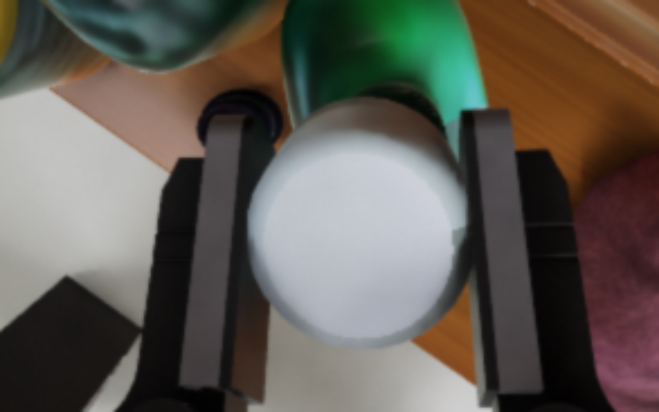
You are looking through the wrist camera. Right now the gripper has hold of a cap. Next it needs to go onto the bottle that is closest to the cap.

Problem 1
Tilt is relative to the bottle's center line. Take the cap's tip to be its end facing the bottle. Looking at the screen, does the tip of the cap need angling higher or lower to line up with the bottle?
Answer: Lower
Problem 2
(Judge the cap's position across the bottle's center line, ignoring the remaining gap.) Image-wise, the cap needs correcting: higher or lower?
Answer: Higher
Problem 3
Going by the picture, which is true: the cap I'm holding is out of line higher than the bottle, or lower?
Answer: lower
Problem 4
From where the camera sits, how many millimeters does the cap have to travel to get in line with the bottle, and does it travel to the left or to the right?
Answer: 3.7 mm, to the right
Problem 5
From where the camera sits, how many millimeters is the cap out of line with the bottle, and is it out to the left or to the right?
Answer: 3.7 mm, to the left
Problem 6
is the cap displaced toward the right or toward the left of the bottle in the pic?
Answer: toward the left
